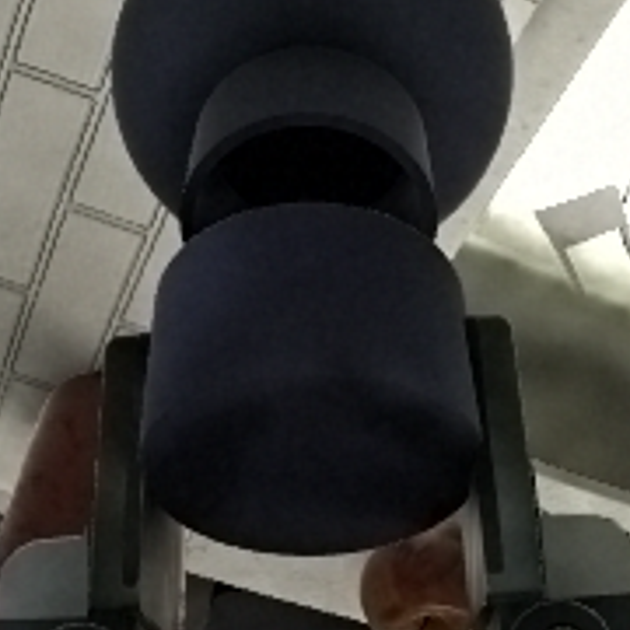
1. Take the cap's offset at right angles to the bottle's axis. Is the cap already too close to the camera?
No
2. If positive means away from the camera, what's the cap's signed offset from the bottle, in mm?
+6.9 mm
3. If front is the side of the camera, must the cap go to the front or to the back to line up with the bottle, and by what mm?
To the front, 6.9 mm.
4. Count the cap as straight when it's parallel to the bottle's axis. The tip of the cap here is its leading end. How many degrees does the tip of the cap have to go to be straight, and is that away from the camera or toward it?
11°, away from the camera
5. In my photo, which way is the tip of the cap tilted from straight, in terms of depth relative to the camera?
Toward the camera
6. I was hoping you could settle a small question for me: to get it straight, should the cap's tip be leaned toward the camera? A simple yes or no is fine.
No
